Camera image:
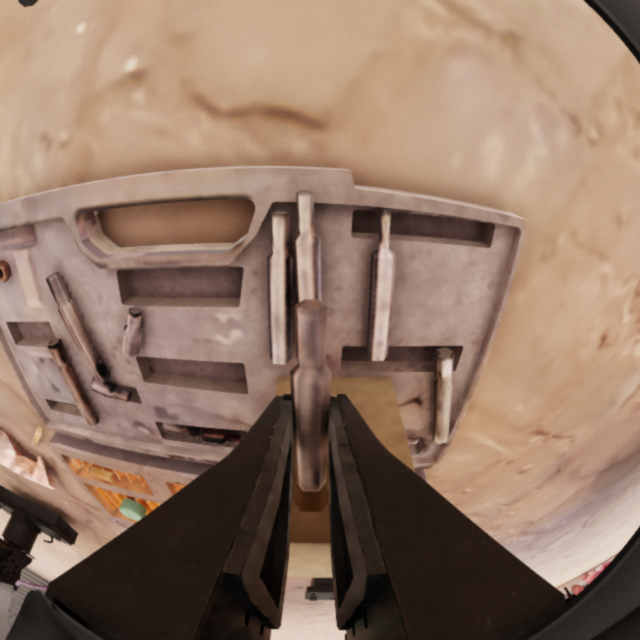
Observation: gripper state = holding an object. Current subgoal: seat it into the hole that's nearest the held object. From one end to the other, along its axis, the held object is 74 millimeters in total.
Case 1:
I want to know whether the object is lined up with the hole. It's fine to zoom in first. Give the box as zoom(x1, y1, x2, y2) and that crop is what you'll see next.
zoom(260, 400, 390, 530)
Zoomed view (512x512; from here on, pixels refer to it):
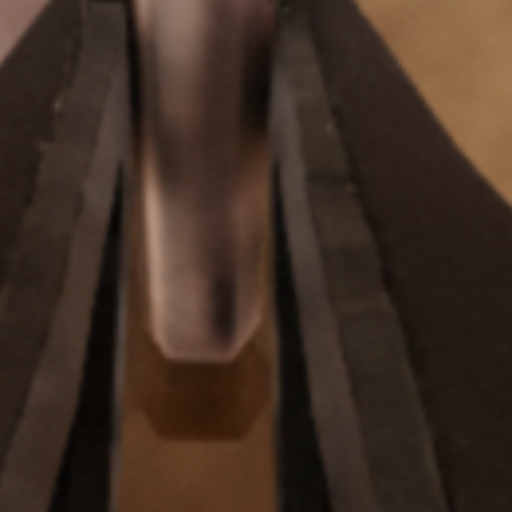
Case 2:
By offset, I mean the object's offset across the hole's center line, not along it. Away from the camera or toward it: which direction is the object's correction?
Toward the camera.
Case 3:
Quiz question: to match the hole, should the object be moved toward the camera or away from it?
Toward it
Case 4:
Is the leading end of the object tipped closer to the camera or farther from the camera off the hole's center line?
Closer
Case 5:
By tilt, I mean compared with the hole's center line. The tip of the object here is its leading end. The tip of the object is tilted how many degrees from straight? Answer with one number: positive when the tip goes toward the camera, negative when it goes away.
+2°
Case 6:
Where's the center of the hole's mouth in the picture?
(201, 380)
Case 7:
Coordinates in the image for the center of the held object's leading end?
(200, 322)
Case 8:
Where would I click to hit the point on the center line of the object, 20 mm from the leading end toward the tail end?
(200, 199)
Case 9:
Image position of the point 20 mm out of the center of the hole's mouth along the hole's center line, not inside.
(202, 274)
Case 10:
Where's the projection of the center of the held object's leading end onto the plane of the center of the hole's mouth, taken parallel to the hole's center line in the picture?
(200, 351)
